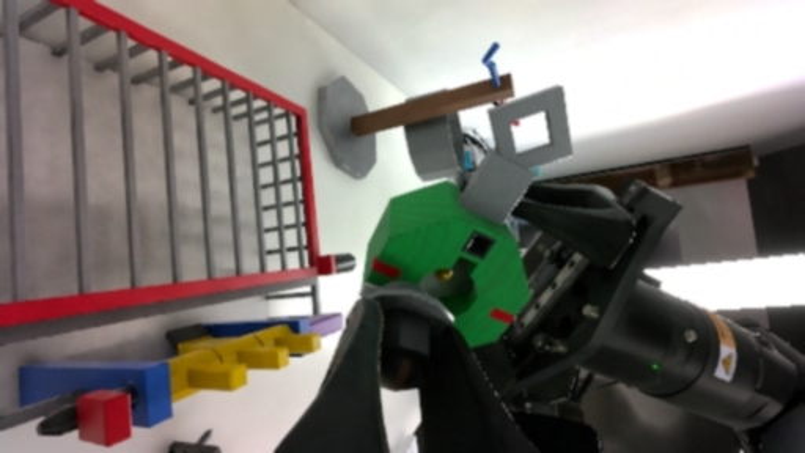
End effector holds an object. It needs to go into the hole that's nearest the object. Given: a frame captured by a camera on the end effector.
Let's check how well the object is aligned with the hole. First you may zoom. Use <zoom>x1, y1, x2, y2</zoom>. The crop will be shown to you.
<zoom>280, 190, 520, 430</zoom>
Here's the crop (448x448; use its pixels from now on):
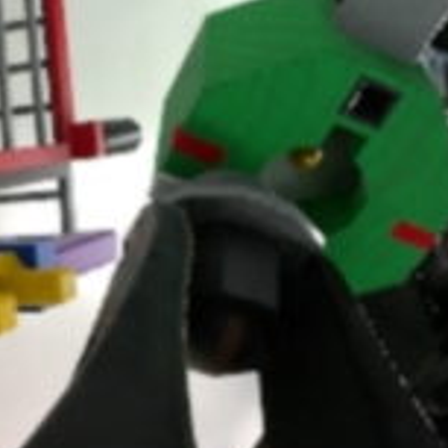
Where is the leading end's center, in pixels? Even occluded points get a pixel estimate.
(227, 204)
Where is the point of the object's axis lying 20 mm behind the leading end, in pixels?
(221, 281)
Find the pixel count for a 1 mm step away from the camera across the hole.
3.6
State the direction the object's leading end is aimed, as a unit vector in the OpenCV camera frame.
[0.05, -0.61, 0.79]
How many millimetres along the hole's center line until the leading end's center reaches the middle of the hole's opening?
3.7 mm
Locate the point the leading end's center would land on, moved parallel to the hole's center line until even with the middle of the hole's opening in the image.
(227, 193)
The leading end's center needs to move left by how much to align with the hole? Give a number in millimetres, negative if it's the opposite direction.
-18.7
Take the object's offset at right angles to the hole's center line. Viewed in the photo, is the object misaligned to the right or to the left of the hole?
Left
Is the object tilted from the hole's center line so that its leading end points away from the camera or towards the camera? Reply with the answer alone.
towards
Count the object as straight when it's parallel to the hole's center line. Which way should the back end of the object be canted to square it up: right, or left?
It should be canted right.
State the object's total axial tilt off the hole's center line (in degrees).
10.6
